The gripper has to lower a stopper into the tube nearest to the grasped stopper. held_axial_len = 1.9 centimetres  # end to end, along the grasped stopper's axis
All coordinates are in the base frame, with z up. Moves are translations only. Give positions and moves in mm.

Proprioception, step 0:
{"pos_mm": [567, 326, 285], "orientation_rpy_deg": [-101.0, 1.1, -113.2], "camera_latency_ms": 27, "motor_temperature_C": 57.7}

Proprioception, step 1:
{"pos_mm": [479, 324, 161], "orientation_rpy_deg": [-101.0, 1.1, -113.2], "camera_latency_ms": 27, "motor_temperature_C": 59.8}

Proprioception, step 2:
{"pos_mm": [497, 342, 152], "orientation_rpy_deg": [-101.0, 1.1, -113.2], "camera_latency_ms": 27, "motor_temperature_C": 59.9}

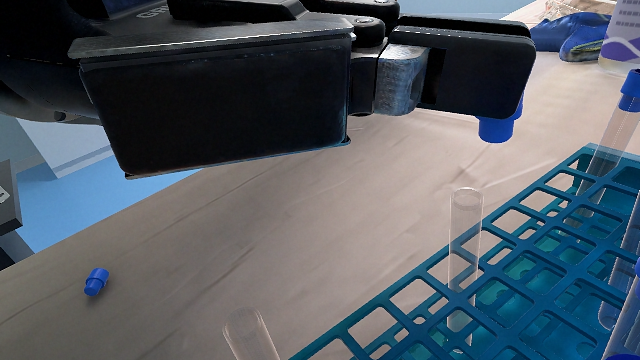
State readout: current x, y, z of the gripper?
[497, 342, 152]
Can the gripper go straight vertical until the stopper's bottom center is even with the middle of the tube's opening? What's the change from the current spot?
[0, 0, -27]
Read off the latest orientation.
[-101.0, 1.1, -113.2]
